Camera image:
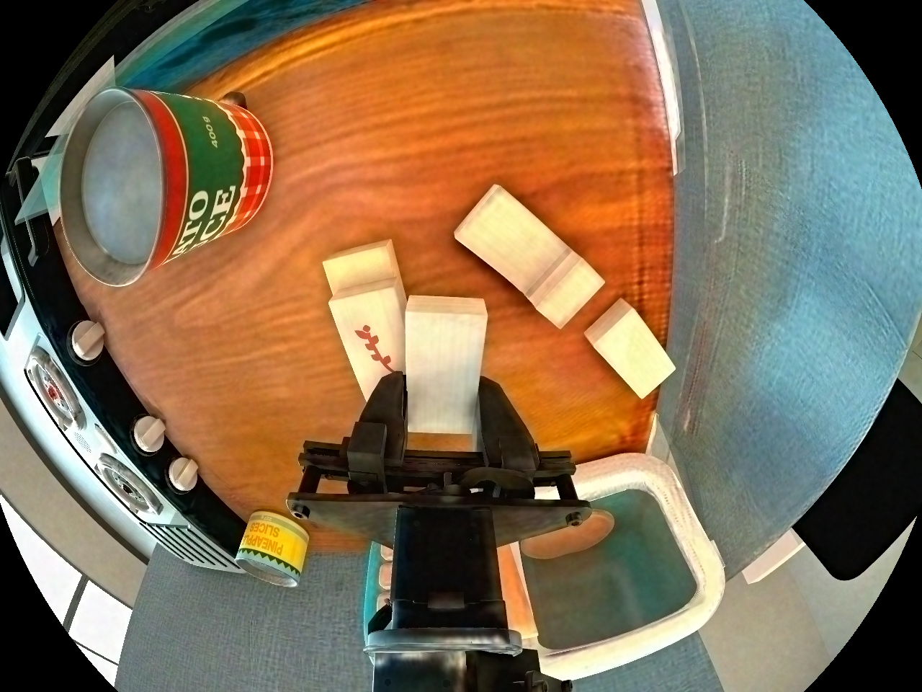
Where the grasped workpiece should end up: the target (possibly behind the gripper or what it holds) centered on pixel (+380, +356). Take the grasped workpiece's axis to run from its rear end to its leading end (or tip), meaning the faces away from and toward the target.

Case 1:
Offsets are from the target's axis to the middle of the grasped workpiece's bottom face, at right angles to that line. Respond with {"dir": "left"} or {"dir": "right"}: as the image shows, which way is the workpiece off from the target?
{"dir": "right"}
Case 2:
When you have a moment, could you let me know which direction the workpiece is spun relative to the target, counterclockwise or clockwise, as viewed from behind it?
Clockwise
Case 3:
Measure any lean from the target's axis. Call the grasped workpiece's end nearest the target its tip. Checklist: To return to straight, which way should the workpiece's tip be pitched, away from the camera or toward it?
The tip should be pitched 2.3° away from the camera.
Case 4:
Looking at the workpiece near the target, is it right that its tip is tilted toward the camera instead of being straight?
Yes
